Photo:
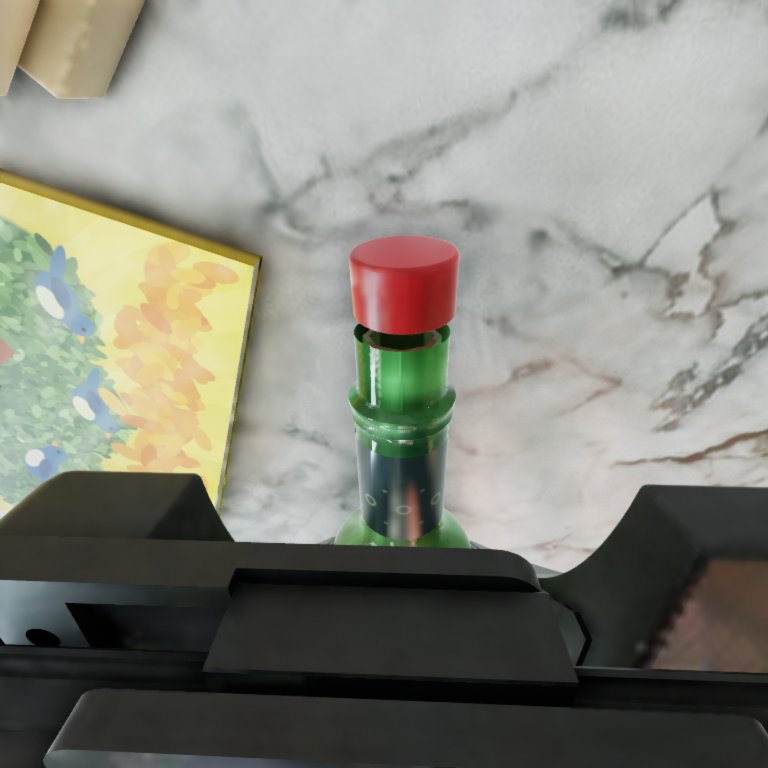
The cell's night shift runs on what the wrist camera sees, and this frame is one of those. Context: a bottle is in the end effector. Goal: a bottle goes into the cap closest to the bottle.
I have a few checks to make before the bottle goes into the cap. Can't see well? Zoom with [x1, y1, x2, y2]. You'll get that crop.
[240, 250, 570, 580]
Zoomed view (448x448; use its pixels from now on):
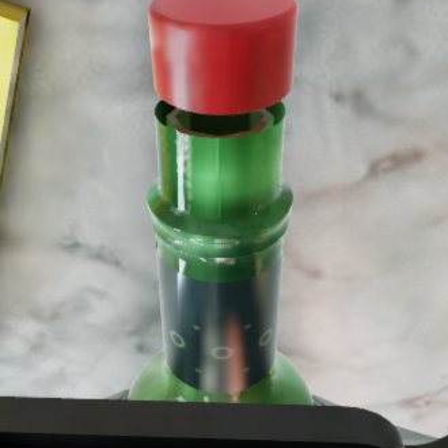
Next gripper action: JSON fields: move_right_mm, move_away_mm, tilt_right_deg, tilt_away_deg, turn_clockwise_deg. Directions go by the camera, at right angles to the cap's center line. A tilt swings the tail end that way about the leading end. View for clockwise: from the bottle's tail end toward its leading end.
{"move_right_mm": 0.6, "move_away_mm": 2.1, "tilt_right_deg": 1, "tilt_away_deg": 4, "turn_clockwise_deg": 0}
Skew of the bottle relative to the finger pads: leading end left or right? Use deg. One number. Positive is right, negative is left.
-1
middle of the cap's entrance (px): [223, 82]
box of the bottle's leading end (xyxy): [154, 84, 285, 138]
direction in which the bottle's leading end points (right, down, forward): [-0.02, -0.85, -0.52]
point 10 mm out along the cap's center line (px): [223, 133]
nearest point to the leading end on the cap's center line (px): [223, 102]
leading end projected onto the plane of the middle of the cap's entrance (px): [219, 87]
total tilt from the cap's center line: 4°
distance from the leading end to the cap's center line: 2.2 mm
